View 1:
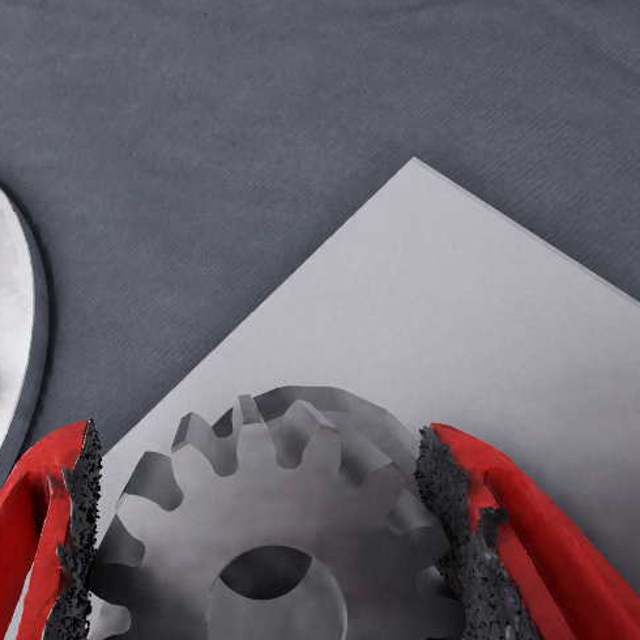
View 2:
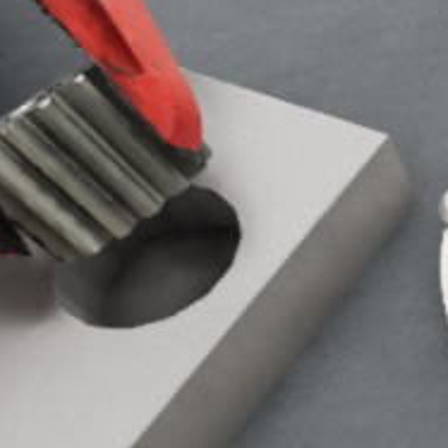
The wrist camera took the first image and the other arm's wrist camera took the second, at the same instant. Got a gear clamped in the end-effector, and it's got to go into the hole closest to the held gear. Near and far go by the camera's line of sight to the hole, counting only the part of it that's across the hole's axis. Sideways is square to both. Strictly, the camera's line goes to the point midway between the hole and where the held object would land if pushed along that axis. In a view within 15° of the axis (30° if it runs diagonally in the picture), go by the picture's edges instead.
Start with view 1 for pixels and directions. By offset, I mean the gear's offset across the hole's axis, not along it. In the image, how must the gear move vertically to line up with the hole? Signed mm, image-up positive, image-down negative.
+3.7 mm

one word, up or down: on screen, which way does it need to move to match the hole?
up

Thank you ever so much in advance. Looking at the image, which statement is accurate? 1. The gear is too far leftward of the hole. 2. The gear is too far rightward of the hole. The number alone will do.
1

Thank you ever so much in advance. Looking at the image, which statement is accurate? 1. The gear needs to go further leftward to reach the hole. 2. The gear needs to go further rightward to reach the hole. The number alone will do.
2

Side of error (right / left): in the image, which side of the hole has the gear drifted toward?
Left

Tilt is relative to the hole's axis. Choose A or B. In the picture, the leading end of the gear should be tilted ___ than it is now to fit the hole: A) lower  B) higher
A

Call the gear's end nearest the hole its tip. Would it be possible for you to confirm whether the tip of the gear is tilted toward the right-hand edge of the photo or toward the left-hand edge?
It is tilted toward the left-hand edge.

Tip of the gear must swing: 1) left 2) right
2

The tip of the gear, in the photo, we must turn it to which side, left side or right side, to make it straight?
right
